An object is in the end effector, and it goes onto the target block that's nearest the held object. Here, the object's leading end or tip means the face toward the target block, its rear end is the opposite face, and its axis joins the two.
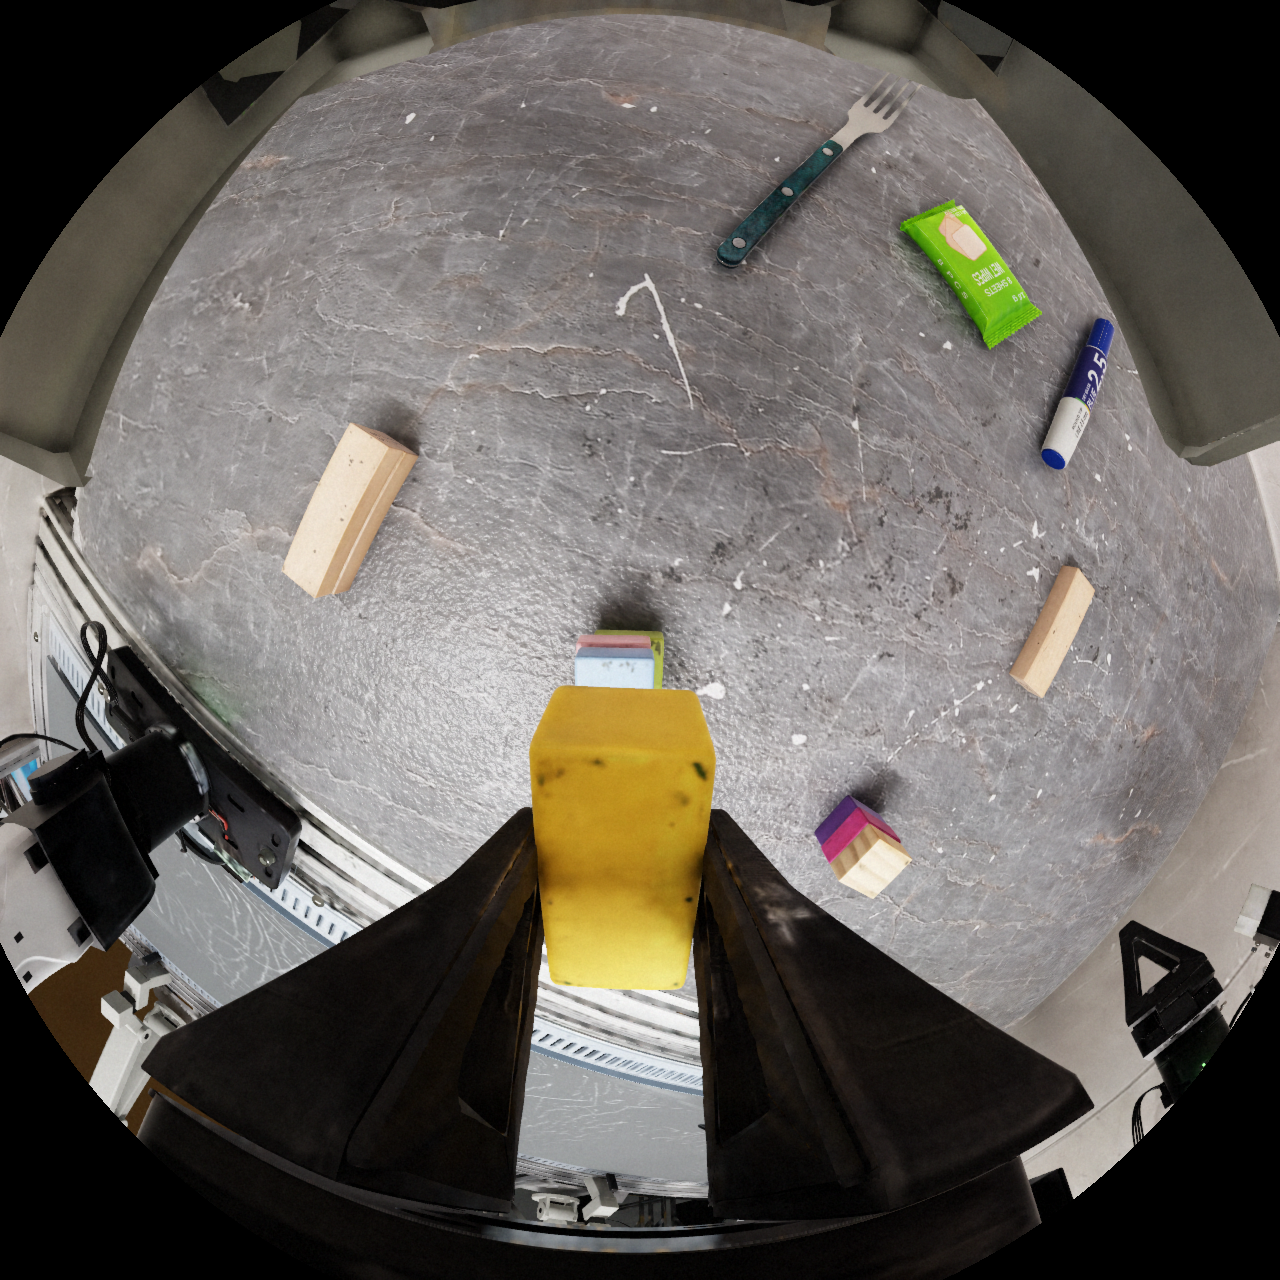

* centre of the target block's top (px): (613, 735)

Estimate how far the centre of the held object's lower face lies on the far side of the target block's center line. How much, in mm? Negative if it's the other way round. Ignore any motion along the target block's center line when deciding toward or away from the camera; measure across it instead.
-16.5

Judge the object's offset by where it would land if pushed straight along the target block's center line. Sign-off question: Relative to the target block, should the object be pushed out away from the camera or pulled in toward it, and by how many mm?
Out away from the camera, 16.5 mm
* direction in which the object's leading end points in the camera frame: [-0.01, -0.23, 0.97]
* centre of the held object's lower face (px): (622, 808)
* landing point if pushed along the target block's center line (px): (627, 695)

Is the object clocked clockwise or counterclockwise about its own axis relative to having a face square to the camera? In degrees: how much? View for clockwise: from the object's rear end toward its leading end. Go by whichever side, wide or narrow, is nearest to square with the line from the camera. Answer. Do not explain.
counterclockwise, 1°
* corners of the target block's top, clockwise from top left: (573, 656), (655, 658), (649, 804), (577, 802)

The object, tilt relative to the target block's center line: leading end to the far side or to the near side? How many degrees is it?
0°

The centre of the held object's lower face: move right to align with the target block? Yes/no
no

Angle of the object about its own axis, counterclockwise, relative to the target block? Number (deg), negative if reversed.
-1
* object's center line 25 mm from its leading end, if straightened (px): (619, 881)
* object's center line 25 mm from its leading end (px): (619, 881)
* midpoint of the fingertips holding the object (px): (621, 841)
